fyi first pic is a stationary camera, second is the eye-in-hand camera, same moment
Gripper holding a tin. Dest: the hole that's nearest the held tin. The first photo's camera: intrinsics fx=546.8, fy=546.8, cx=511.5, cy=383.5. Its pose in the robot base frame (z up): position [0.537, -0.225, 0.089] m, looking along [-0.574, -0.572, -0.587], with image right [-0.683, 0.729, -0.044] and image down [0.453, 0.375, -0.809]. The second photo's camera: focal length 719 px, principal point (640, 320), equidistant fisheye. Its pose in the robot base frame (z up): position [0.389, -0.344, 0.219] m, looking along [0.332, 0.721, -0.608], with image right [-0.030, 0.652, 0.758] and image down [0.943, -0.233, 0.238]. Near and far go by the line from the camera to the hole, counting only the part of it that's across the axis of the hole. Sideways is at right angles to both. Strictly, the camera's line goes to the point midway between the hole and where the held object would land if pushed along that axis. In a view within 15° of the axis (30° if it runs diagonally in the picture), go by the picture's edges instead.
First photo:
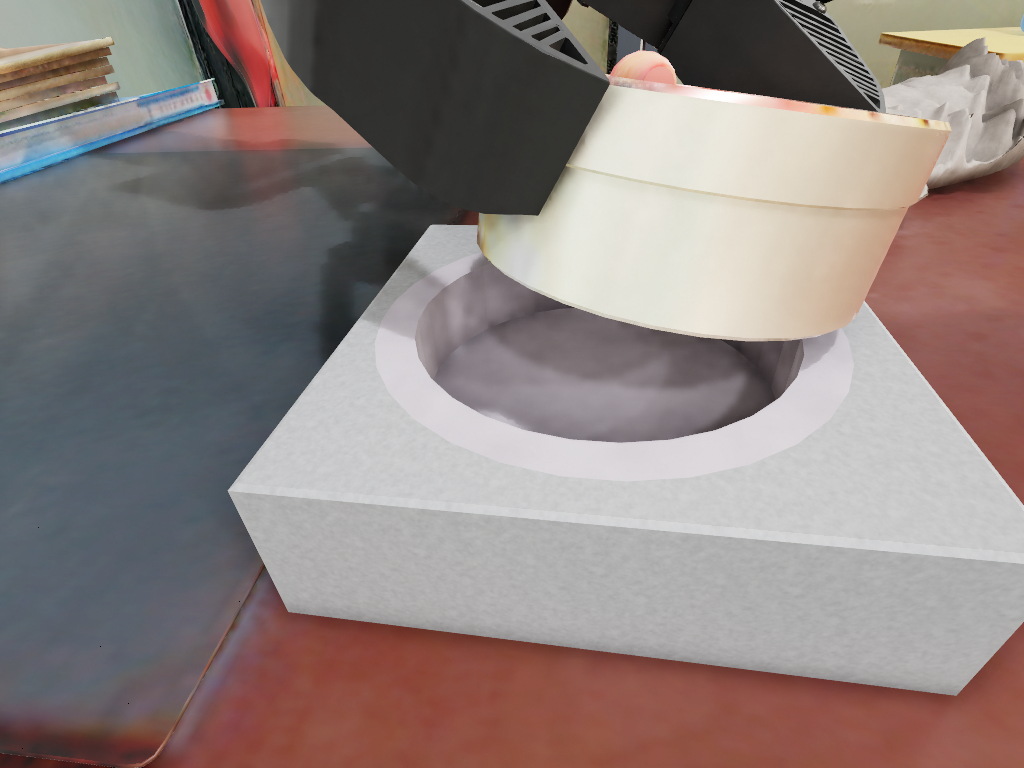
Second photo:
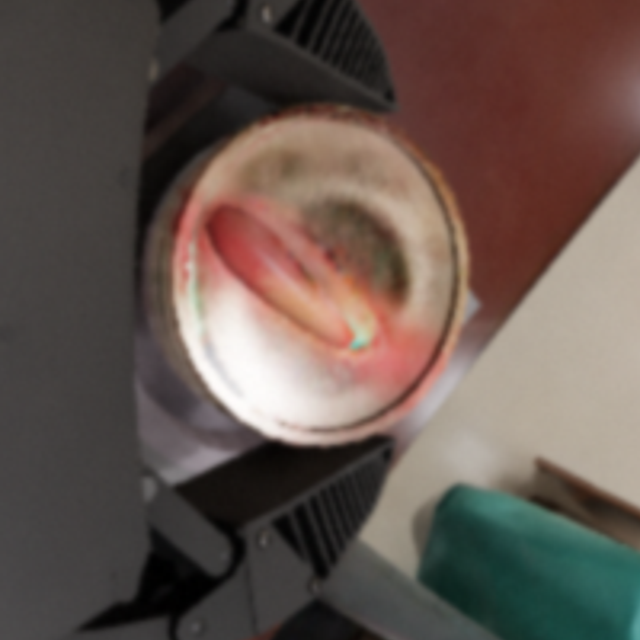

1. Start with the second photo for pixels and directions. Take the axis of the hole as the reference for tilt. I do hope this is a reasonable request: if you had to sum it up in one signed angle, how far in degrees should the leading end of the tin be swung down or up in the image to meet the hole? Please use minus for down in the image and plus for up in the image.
+10°
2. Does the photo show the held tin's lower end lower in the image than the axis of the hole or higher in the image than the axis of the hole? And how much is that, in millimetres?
Higher, 13.2 mm
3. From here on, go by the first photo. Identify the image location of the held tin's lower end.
(656, 261)
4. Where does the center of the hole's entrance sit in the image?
(600, 317)
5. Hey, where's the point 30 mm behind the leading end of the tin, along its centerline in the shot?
(697, 104)
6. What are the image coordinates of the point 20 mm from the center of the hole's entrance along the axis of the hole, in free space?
(606, 225)
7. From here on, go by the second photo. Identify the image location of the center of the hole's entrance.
(262, 321)
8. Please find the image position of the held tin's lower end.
(280, 274)
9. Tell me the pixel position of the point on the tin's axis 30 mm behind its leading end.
(331, 275)
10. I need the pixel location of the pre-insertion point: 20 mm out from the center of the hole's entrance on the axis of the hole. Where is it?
(289, 340)
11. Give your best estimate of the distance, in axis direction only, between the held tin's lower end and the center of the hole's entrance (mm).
8.9 mm
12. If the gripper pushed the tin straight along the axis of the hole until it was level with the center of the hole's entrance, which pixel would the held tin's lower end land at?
(268, 268)
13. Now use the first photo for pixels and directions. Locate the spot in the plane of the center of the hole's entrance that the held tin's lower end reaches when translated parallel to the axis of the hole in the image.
(652, 298)
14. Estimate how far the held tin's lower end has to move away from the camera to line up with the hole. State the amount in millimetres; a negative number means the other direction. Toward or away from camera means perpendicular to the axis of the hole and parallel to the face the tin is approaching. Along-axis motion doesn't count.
-10.2
